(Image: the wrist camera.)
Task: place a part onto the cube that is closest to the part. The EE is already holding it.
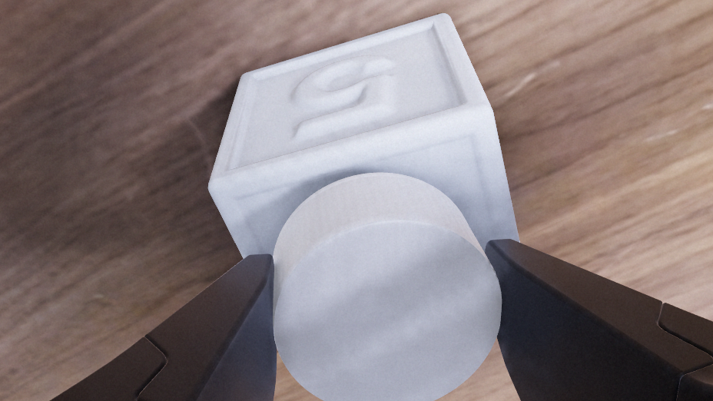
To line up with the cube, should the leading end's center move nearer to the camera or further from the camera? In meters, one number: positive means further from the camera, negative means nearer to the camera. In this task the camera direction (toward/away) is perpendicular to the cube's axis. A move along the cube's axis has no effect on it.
0.0056
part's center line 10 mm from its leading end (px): (382, 296)
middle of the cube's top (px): (382, 259)
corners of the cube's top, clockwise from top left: (202, 185), (493, 104), (537, 322), (299, 375)
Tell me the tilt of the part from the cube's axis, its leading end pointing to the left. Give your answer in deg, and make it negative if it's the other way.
6
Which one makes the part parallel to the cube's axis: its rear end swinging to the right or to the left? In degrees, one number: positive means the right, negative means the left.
-6
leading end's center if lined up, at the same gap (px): (385, 288)
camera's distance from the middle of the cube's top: 12.9 cm
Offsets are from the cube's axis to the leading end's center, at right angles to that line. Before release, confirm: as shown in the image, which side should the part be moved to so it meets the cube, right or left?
Right
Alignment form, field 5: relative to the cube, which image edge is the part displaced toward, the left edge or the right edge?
Left edge
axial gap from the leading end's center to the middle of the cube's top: 0.0085 m
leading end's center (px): (374, 266)
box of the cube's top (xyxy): [202, 104, 537, 375]
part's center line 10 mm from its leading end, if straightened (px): (377, 304)
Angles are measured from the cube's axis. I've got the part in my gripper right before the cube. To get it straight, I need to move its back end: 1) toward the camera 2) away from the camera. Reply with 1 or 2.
2
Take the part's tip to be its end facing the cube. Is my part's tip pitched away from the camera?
Yes.
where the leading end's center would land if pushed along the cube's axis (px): (371, 237)
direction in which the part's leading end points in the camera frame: [-0.09, -0.40, 0.91]
